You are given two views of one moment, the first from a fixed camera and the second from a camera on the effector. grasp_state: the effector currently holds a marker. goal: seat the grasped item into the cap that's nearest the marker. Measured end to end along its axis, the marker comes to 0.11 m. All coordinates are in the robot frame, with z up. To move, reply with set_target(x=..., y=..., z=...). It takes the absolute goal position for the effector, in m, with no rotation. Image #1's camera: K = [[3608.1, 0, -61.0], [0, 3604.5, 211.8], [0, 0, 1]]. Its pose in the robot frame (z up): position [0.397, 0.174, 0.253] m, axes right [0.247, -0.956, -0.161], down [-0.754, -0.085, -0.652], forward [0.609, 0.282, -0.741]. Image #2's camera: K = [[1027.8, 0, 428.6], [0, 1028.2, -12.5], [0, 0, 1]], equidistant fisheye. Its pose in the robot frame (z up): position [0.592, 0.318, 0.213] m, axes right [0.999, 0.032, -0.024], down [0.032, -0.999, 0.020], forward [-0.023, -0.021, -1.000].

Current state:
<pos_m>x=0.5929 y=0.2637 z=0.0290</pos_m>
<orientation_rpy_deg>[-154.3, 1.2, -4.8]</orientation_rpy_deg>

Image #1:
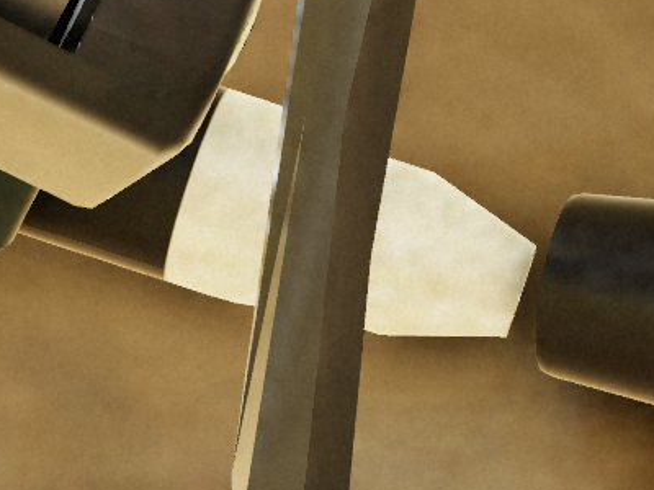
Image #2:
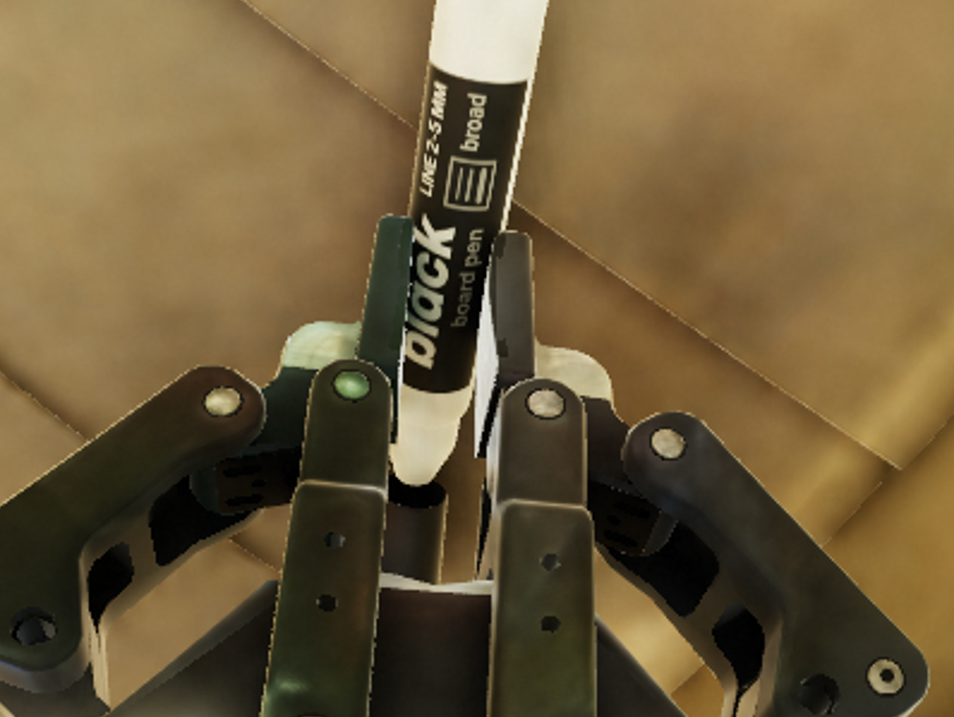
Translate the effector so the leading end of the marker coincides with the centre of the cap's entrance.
set_target(x=0.5924, y=0.2602, z=0.0311)

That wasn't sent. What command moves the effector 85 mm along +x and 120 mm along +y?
set_target(x=0.6779, y=0.3837, z=0.0290)
